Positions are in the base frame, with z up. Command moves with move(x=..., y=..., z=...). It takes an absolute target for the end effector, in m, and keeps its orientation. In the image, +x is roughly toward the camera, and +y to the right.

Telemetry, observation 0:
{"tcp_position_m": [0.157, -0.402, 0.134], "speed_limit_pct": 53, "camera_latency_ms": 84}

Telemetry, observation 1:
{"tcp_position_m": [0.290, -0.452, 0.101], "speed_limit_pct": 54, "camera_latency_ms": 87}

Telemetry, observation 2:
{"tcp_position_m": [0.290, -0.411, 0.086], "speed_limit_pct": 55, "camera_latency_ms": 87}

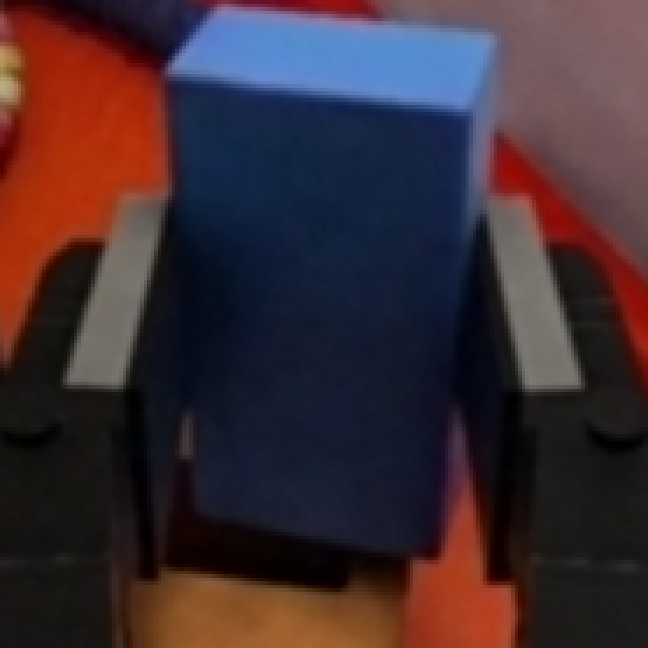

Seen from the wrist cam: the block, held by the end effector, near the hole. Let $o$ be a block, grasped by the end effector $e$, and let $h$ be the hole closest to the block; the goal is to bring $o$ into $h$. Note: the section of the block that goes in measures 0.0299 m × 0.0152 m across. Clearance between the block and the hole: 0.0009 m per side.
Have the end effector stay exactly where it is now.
move(x=0.290, y=-0.411, z=0.086)

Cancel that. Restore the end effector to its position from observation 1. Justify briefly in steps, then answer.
Now at [0.290, -0.411, 0.086]
Move by [0.000, -0.041, 0.015]
x: 0.290 + 0.000 = 0.290
y: -0.411 - 0.041 = -0.452
z: 0.086 + 0.015 = 0.101
So: move(x=0.290, y=-0.452, z=0.101)
